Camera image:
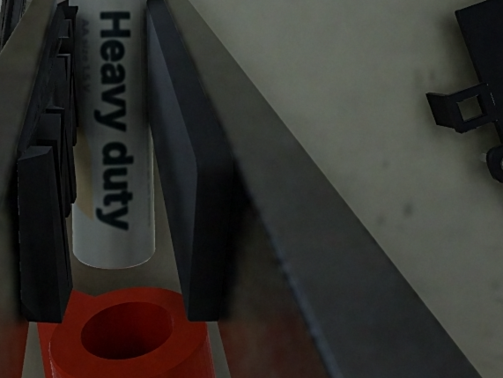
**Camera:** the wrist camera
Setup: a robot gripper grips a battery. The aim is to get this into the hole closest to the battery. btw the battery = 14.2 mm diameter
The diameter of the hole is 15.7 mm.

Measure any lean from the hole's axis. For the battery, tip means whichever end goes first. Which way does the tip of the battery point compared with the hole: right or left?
Left
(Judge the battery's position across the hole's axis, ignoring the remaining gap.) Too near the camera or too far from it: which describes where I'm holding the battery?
Too far from it.
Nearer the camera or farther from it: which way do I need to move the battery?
Nearer the camera.
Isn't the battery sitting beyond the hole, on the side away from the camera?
Yes
